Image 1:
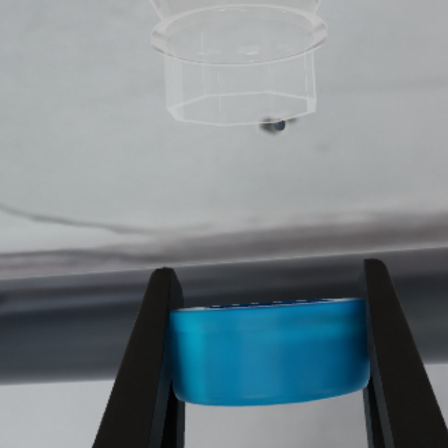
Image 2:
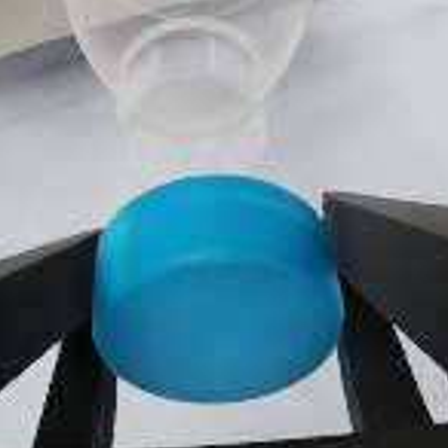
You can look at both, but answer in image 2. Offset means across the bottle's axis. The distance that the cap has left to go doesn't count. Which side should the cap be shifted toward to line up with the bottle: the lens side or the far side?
the far side

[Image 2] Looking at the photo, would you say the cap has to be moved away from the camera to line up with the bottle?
Yes

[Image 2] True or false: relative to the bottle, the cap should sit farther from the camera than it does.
True

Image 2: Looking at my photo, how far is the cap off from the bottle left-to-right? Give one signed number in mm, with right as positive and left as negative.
+2.2 mm

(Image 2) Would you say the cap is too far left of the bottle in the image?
No

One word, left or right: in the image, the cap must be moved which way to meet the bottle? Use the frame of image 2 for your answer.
left
